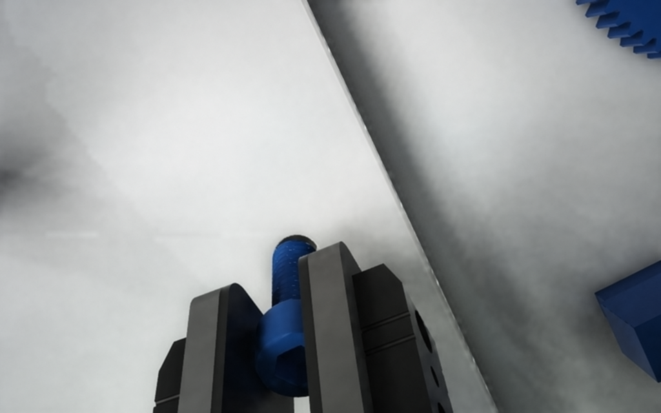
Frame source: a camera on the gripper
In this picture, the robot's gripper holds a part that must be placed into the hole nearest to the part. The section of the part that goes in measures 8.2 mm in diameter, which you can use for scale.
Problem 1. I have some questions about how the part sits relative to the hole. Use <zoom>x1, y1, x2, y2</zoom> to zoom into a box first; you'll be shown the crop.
<zoom>190, 200, 400, 410</zoom>
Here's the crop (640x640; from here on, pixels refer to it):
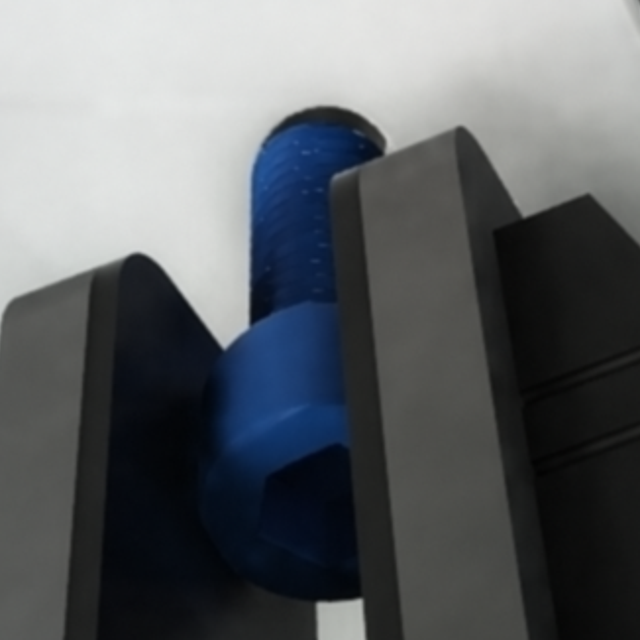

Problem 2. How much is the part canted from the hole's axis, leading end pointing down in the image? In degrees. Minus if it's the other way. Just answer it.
-21

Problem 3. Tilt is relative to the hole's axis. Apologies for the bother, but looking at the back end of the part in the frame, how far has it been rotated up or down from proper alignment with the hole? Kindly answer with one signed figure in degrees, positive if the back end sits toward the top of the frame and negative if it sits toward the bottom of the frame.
-21°

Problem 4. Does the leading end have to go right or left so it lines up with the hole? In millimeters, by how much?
Right, 0.4 mm

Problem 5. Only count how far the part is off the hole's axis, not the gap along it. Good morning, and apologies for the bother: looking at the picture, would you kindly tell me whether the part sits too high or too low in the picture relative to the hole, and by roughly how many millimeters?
Too high, by 3.1 mm

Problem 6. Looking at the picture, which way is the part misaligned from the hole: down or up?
Up

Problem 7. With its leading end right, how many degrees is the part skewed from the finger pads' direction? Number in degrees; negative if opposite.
-3
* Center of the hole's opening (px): (326, 176)
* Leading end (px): (320, 176)
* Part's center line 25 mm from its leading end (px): (330, 463)
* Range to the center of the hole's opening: 15.0 cm
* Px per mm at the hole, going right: 15.6
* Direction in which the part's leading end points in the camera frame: [-0.06, -0.51, 0.86]
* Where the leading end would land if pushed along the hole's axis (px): (319, 129)
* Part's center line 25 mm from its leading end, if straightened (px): (325, 299)
